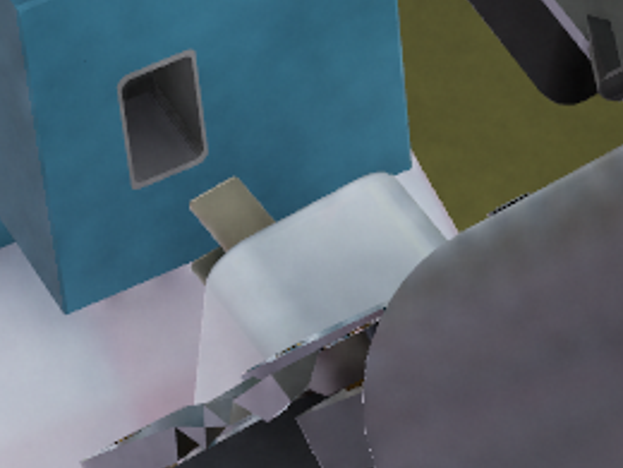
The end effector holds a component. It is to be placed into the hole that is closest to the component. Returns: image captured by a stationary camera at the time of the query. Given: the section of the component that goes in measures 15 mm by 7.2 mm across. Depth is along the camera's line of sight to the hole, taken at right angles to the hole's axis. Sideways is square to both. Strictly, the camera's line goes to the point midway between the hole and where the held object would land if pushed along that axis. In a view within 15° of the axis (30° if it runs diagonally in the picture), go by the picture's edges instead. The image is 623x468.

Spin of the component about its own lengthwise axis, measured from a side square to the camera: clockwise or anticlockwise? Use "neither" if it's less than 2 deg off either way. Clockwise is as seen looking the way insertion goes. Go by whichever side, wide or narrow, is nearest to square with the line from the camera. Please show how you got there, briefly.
Across its leading end, its midline runs from [185, 233] to [235, 205]
Square to the camera, that would run from [187, 237] to [234, 201]
So it's rolled about 19° clockwise
=> Clockwise

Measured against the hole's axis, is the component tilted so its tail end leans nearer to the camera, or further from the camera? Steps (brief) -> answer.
If it were straight, the component would be seen about 50° from end-on
It's seen about 64° from end-on
Its tail end leans 64 - 50 = 14° further from the camera, so its leading end points nearer to the camera
=> Further

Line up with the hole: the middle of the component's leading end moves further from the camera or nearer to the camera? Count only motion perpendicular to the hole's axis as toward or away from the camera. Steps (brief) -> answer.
Leading end at [210, 219], hole at [163, 120]
Gap along the axis ≈ 12.4 mm
Pushed straight in, it lands at [164, 153]
Its miss has a component of 28.2 px further from the camera
Scale that way ≈ 5.58 px/mm
Offset = 28.2 / 5.58 = 5.1 mm
=> Nearer

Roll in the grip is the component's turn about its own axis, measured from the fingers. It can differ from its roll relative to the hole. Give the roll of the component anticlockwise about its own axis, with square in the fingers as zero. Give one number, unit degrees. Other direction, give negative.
3

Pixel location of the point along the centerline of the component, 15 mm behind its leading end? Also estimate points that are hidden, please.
[282, 311]

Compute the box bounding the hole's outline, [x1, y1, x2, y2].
[120, 54, 204, 185]

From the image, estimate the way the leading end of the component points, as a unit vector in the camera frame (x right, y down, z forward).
[-0.53, -0.69, 0.50]
